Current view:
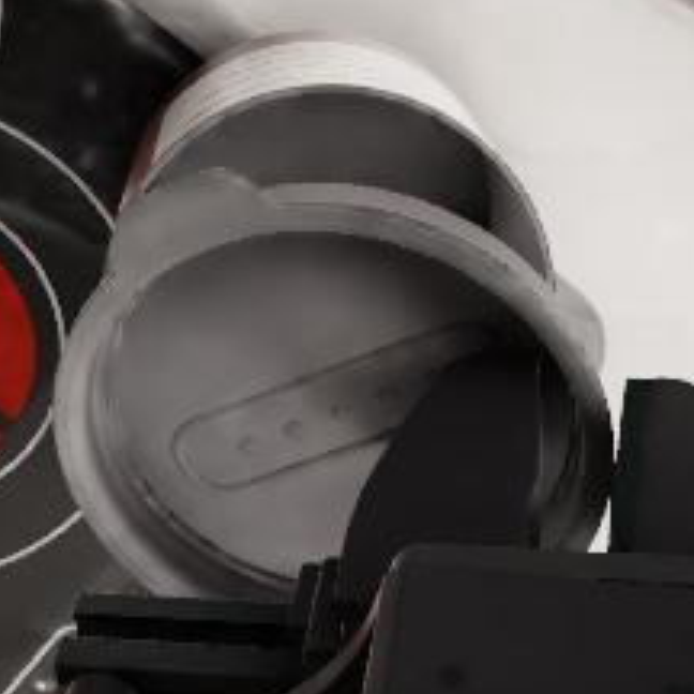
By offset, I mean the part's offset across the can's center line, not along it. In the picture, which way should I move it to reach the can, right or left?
right

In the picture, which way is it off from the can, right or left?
left

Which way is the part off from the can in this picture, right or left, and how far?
Left, 0.8 mm

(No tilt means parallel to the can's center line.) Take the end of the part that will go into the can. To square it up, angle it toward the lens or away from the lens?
Away from the lens

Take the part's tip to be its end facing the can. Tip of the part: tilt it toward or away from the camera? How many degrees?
Away, 12.4°

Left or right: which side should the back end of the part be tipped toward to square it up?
Right

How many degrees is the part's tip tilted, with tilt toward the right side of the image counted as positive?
14.0°
